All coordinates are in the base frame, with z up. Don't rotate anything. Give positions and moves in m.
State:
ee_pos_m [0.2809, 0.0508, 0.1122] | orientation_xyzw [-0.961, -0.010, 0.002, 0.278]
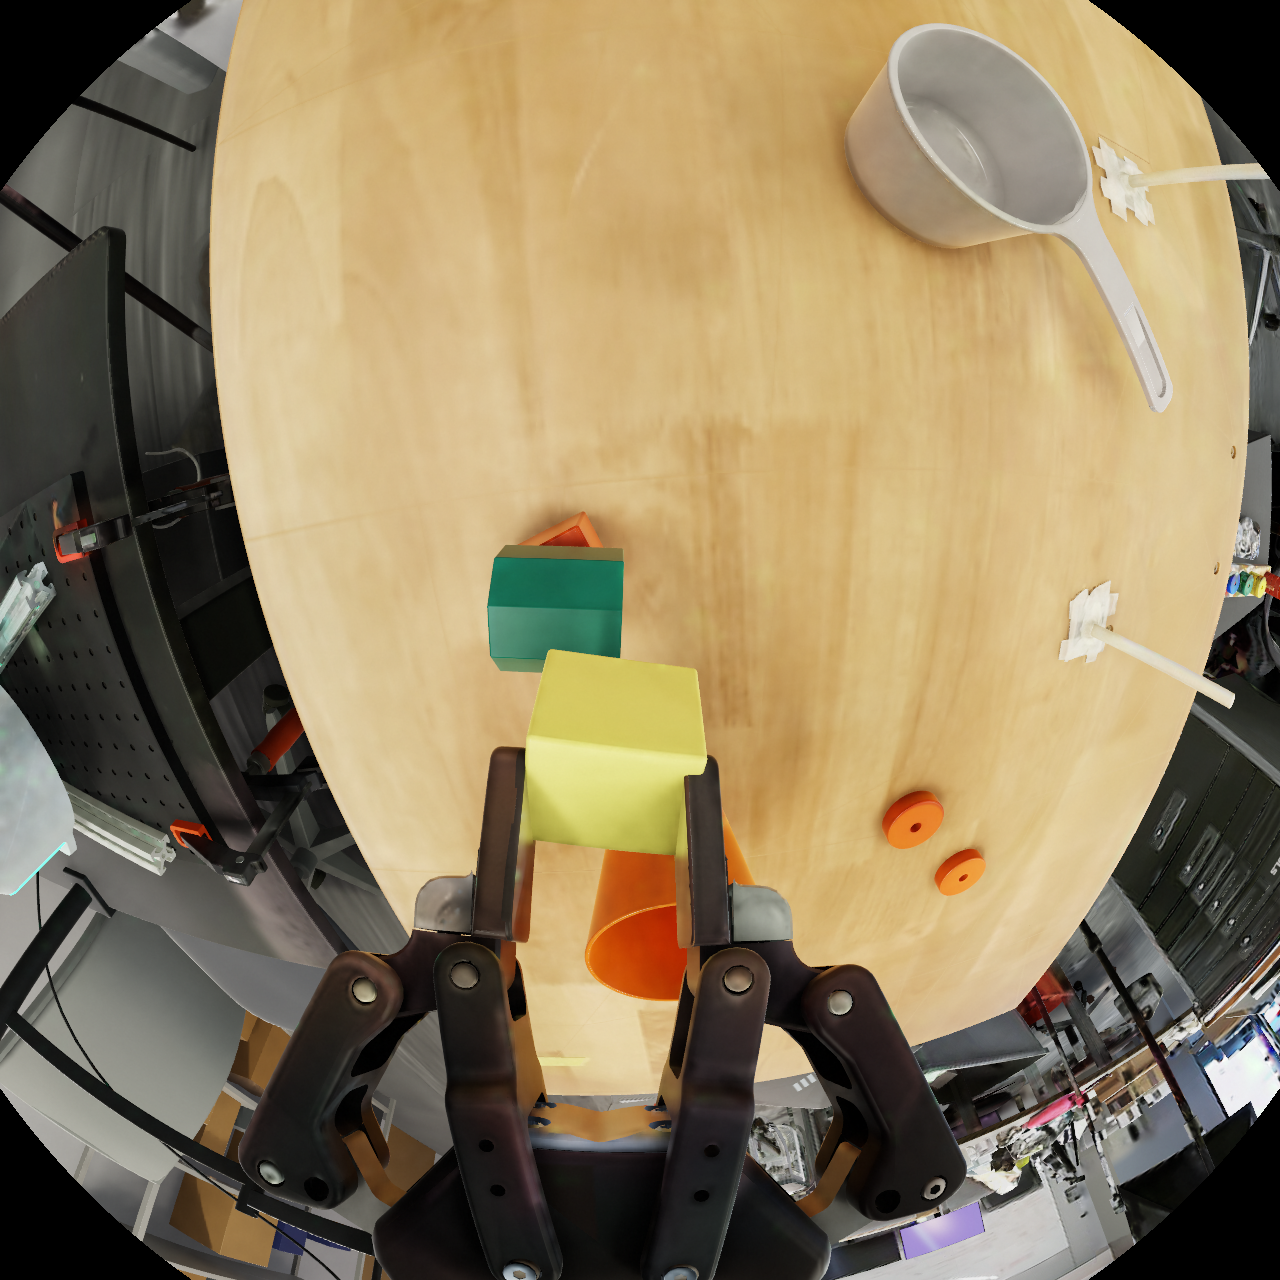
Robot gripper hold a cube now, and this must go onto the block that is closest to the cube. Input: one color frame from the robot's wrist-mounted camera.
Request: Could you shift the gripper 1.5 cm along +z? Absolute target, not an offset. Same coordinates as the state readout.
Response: [0.2809, 0.0508, 0.1272]
